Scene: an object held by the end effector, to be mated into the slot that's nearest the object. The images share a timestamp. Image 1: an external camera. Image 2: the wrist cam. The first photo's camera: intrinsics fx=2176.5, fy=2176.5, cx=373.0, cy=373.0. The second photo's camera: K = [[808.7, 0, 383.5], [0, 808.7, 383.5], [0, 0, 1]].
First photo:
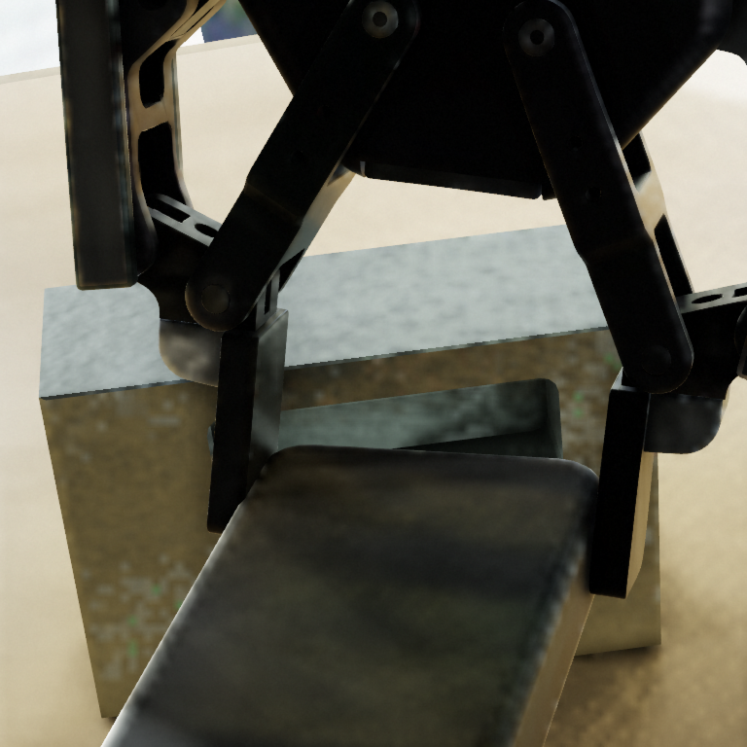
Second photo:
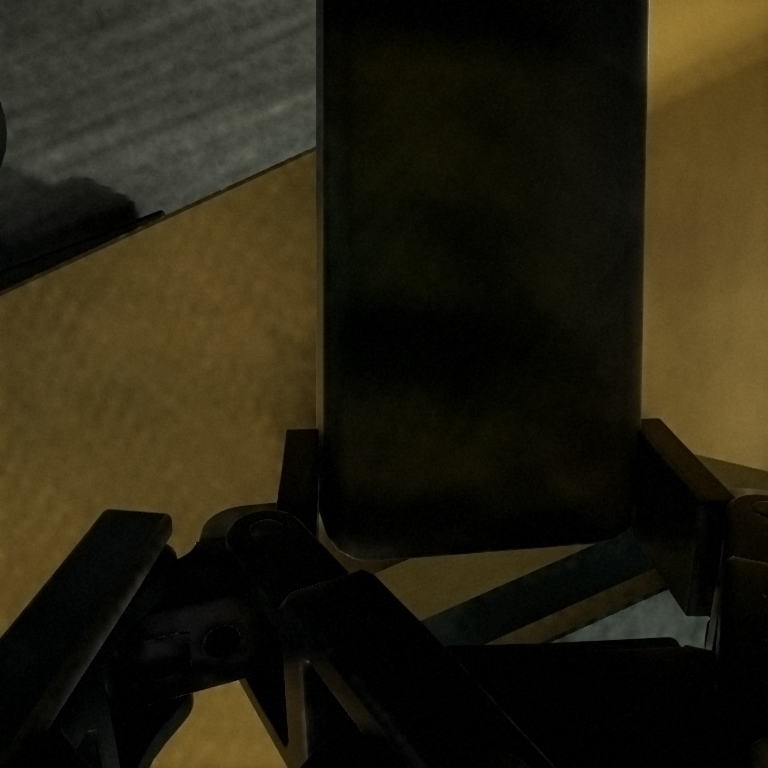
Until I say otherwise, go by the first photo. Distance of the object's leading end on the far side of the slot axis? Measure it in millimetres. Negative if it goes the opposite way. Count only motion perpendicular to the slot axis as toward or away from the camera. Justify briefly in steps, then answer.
The first photo: leading end at [443, 493], slot at [387, 450]
The second photo: leading end at [473, 541], slot at [537, 593]
Let g be the gap along the axis, d the offset away from the first photo's camera, and s the offset to the right in the first photo
s ≈ 8.5 mm
In the first photo it looks 9.8 mm out along the axis: 0.56 g + 0.83 d - 0.02 s = 9.8
In the second photo it looks 13.8 mm out along the axis: 0.93 g + 0.36 d - 0.12 s = 13.8
Solving: g = 15.3 mm, d = 1.7 mm
Answer: 1.7
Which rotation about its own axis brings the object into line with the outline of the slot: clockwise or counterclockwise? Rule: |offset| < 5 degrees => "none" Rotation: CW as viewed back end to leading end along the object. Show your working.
Across its leading end, its midline runs from [302, 483] to [588, 503]
Matched to the slot, that would run from [302, 485] to [588, 501]
So it's rolled about 1° clockwise
Answer: none
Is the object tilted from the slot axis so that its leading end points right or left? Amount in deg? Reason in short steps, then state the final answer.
Leading end at [443, 493]
50 mm back along its center line: [377, 641]
If it were straight, that would be at [482, 664]
The difference has a component of 97.6 px left
At about 6.04 px/mm, that's 97.6 / 6.04 = 16.2 mm
Its back end leans asin(16.2 / 50) = 19° that way, so its leading end points right
Answer: right, 19 degrees
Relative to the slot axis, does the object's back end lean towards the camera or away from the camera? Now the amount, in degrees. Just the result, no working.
towards, 8 degrees
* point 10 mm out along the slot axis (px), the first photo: [393, 479]
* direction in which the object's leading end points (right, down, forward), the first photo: [0.25, -0.44, 0.86]
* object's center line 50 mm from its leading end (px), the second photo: [474, 296]
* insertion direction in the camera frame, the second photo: [0.36, 0.93, 0.09]
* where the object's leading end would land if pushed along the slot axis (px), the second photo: [499, 608]
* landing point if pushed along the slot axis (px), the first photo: [432, 448]
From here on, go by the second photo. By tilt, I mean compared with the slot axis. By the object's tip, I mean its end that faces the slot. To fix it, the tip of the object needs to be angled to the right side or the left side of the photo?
It needs to be angled to the right side.
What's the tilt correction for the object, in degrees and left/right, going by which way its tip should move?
20° right
